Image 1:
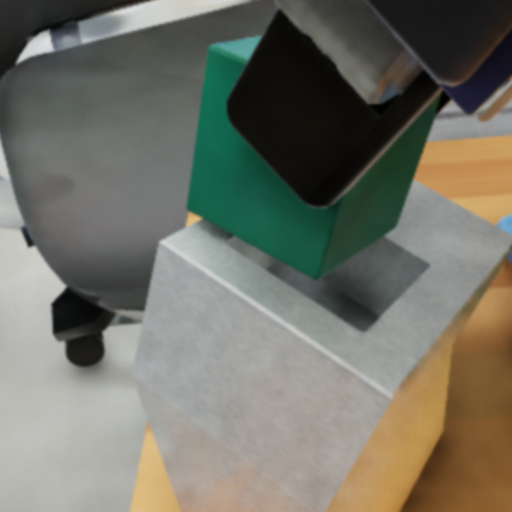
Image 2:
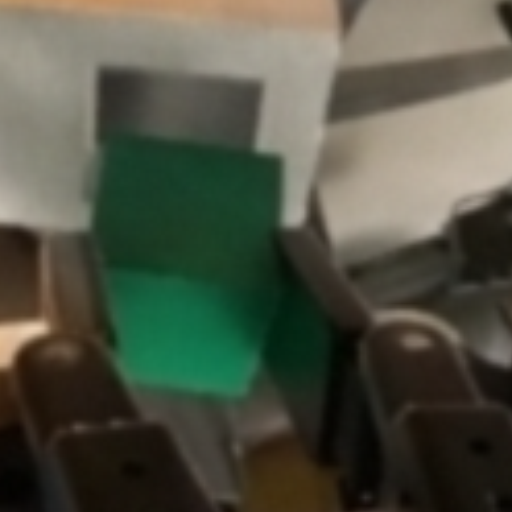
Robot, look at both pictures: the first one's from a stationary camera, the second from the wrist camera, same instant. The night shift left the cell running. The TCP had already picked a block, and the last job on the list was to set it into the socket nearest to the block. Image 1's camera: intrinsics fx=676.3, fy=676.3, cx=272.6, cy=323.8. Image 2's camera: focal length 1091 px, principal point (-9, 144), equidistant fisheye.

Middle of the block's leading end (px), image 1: (294, 219)
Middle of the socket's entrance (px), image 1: (333, 254)
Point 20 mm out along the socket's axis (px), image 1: (371, 163)
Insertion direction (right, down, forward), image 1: [-0.27, 0.72, 0.64]
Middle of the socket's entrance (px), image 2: (175, 145)
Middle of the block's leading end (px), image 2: (184, 199)
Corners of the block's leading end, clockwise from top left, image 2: (107, 127), (285, 153), (252, 264), (93, 241)
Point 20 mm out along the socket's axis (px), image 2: (168, 223)
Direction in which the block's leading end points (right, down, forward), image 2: [0.19, -0.69, 0.69]
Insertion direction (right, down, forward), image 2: [0.18, -0.61, 0.77]
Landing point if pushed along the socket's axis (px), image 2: (185, 185)
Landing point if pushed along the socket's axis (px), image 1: (289, 235)
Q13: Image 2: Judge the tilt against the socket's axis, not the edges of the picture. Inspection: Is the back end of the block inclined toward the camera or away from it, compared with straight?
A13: The back end is inclined 7° away from the camera.
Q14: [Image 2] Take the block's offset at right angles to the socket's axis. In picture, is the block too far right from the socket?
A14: Yes
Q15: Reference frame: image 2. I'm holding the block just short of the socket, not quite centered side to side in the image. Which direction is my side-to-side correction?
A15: Leftward.
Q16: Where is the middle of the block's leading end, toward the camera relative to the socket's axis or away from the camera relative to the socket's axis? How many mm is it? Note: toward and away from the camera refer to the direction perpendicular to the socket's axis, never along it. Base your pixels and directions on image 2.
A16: 8.8 mm away
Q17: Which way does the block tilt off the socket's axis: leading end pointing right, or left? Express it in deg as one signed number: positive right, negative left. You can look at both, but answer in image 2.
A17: 1
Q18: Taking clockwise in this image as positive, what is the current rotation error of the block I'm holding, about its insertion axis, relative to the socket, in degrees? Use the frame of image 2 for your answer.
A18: +3°
